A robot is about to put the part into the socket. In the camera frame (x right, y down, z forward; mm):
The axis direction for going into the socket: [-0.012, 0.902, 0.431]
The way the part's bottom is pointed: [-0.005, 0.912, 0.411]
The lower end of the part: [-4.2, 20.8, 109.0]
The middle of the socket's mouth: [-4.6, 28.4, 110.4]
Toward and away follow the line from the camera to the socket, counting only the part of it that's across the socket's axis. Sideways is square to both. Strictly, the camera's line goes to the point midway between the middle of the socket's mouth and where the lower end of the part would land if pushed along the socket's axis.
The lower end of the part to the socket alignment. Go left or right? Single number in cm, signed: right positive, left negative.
0.0
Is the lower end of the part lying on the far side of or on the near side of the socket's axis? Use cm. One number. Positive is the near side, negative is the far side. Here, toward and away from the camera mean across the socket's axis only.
-0.2
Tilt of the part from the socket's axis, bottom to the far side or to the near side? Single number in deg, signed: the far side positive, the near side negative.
-1
